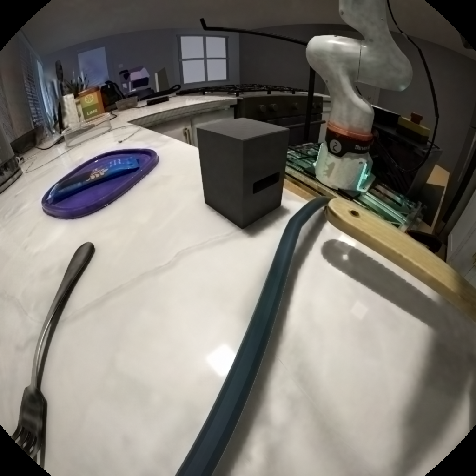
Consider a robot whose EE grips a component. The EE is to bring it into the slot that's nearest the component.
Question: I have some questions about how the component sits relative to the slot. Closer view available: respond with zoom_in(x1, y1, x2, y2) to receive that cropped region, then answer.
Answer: zoom_in(186, 80, 476, 370)
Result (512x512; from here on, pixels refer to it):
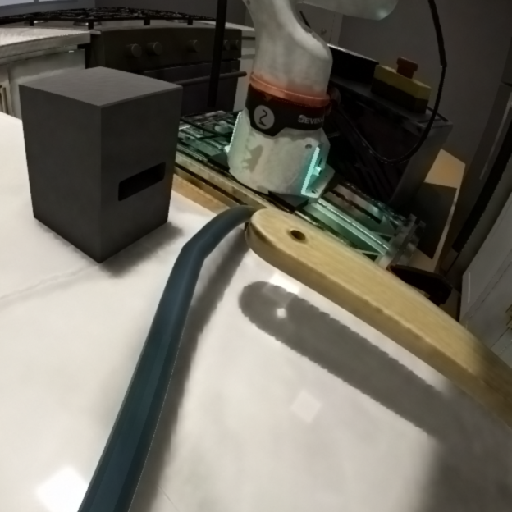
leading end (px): (251, 220)
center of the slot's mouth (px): (143, 180)
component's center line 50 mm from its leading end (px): (365, 288)
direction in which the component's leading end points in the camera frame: [-0.72, -0.50, 0.48]
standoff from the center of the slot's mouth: 46 mm
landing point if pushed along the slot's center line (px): (157, 173)

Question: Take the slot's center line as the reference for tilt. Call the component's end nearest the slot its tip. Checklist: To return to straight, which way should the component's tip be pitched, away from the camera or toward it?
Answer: The tip should be pitched 4° away from the camera.

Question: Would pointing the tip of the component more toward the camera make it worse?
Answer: Yes

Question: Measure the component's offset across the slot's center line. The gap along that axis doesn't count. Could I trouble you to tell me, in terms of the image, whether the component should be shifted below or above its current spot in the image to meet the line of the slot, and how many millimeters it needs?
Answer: Below, 6 mm

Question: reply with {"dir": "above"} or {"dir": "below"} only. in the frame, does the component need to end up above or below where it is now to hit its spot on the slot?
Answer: {"dir": "below"}

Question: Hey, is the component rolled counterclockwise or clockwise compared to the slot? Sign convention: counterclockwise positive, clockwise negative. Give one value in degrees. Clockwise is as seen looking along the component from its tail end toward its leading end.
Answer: -3

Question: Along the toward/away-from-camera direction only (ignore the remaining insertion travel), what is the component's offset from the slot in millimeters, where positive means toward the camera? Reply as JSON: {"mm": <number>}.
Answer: {"mm": -7}

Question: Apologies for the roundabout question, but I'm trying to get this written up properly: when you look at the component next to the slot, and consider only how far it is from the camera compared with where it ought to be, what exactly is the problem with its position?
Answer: It's too far from the camera
